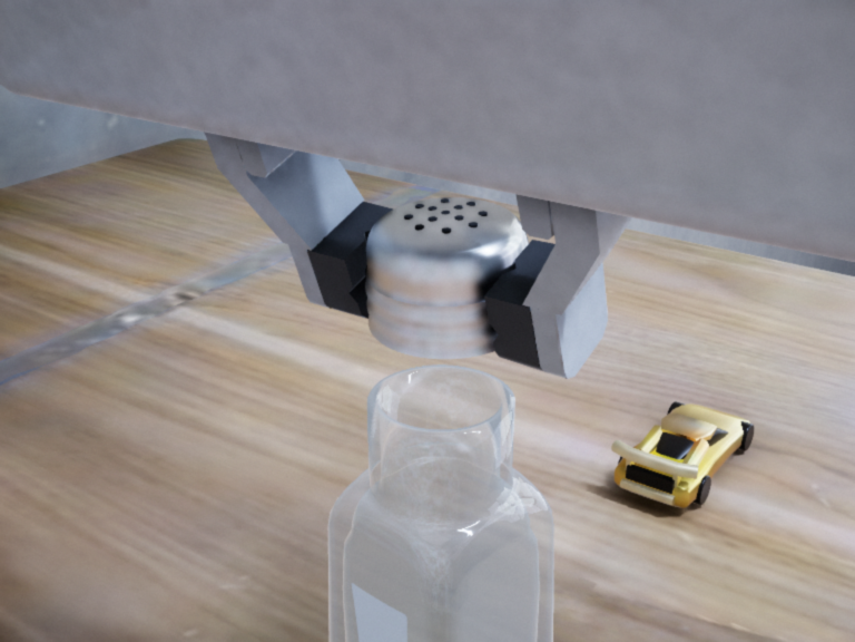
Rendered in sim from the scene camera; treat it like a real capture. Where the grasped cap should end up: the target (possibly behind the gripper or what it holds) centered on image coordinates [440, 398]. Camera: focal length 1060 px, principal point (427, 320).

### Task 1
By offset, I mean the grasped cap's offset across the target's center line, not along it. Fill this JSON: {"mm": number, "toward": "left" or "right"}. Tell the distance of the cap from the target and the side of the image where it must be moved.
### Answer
{"mm": 1.9, "toward": "left"}

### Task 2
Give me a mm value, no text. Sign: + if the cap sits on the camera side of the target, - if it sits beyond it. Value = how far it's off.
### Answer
-3.4

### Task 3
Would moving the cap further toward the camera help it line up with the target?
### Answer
Yes

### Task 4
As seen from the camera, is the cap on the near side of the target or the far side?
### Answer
far

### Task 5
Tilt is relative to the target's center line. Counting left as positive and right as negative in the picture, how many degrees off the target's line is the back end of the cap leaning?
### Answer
2°

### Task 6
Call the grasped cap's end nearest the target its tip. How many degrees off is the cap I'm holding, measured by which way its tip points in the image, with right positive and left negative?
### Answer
2°

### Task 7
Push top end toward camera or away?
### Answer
away
